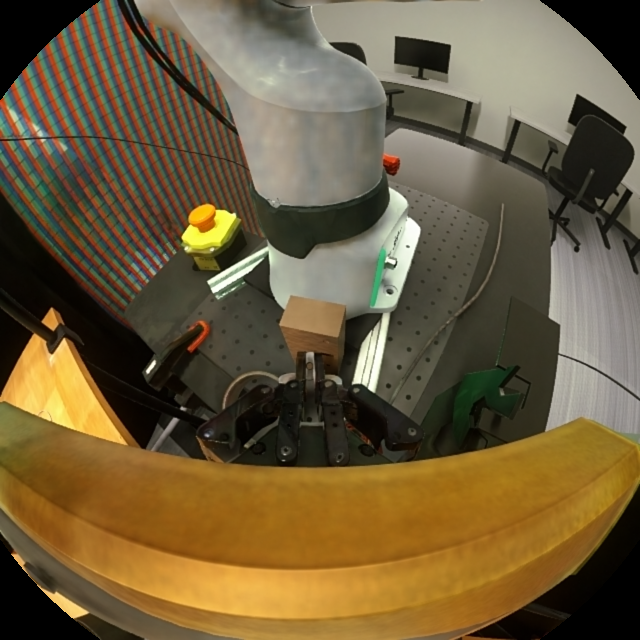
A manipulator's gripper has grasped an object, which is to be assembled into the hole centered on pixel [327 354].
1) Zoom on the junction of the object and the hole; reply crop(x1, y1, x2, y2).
crop(260, 300, 360, 400)
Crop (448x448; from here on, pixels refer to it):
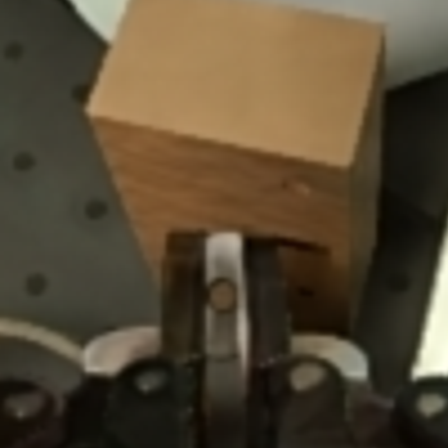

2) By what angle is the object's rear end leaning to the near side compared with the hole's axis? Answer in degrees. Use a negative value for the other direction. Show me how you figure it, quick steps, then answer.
If it were straight, the object would be seen about 69° from end-on
It's seen about 84° from end-on
Its rear end leans 84 - 69 = 15° to the far side, so its leading end points to the near side
=> -15

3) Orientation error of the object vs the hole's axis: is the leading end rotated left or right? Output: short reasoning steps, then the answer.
Leading end at (225, 232)
20 mm back along its center line: (221, 339)
If it were straight, that would be at (195, 331)
The difference has a component of 26.2 px right
At about 5.51 px/mm, that's 26.2 / 5.51 = 4.8 mm
Its rear end leans asin(4.8 / 20) = 14° that way, so its leading end points left
=> Left
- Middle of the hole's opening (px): (301, 245)
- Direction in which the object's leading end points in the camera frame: [0.03, -0.98, 0.22]
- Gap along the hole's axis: 7.2 mm
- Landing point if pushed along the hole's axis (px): (235, 197)
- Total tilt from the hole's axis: 21 degrees
